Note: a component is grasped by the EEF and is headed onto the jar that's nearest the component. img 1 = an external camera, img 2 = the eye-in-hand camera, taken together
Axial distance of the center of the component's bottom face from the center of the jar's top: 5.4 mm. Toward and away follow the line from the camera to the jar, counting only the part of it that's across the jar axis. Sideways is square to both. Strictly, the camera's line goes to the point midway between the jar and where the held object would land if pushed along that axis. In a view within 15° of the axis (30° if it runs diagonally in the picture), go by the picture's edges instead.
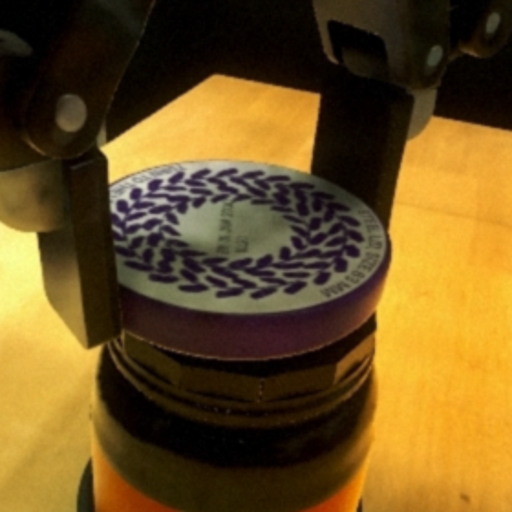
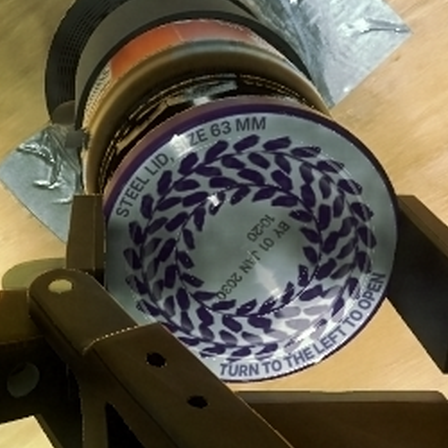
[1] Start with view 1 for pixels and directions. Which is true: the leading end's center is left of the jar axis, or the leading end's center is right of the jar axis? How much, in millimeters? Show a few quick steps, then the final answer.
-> Leading end at (233, 262), jar at (245, 287)
Gap along the axis ≈ 5.4 mm
Pushed straight on, it lands at (231, 283)
Its miss has a component of 14.9 px left
Scale that way ≈ 4.48 px/mm
Offset = 14.9 / 4.48 = 3.3 mm
Answer: left, 3.3 mm

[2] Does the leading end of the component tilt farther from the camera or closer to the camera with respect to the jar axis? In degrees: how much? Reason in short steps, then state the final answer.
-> If it were straight, the component would be seen about 59° from end-on
It's seen about 58° from end-on
Its back end leans 59 - 58 = 1° closer to the camera, so its leading end points farther from the camera
Answer: farther, 1 degree

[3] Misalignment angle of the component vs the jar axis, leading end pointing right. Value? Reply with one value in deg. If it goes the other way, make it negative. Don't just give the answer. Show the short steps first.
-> Leading end at (233, 262)
10 mm back along its center line: (235, 222)
If it were straight, that would be at (236, 222)
The difference has a component of 0.8 px left
At about 4.75 px/mm, that's 0.8 / 4.75 = 0.2 mm
Its back end leans asin(0.2 / 10) = 1° that way, so its leading end points right
Answer: +1
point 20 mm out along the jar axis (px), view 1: (253, 206)
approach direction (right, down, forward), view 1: [-0.08, 0.82, 0.56]
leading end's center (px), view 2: (240, 235)
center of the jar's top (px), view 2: (228, 214)
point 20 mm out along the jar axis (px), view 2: (245, 252)
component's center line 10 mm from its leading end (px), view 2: (250, 255)
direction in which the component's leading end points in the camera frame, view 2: [-0.01, -0.32, 0.95]
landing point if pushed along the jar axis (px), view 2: (236, 225)

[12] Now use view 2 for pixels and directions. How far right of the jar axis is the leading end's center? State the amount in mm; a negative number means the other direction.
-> +0.4

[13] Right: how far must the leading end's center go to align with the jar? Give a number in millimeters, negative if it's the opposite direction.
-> -0.4
